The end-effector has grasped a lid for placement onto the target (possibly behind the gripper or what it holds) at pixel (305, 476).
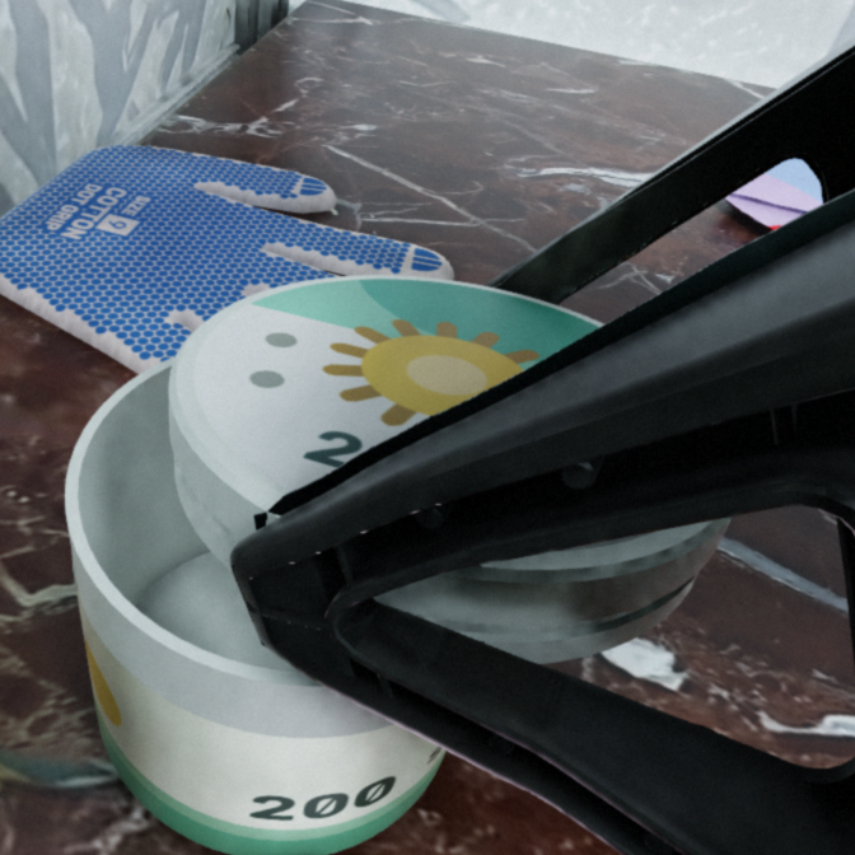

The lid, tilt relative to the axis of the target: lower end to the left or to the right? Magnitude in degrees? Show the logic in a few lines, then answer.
Lower end at (433, 464)
10 mm back along its center line: (444, 411)
If it were straight, that would be at (446, 418)
The difference has a component of 2.9 px to the left
At about 6.69 px/mm, that's 2.9 / 6.69 = 0.4 mm
Its tail end leans asin(0.4 / 10) = 2° that way, so its lower end points to the right
Final answer: Right, 2 degrees

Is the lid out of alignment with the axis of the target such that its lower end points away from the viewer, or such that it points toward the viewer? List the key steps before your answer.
If it were straight, the lid would be seen about 47° from end-on
It's seen about 56° from end-on
Its tail end leans 56 - 47 = 9° away from the viewer, so its lower end points toward the viewer
Final answer: Toward

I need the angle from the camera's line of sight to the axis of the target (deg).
44 degrees

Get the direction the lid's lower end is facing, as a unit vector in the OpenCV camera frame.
[-0.09, 0.83, 0.56]

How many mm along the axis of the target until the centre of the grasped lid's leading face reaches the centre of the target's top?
8.4 mm

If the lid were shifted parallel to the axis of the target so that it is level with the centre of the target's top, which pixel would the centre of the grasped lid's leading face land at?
(423, 500)
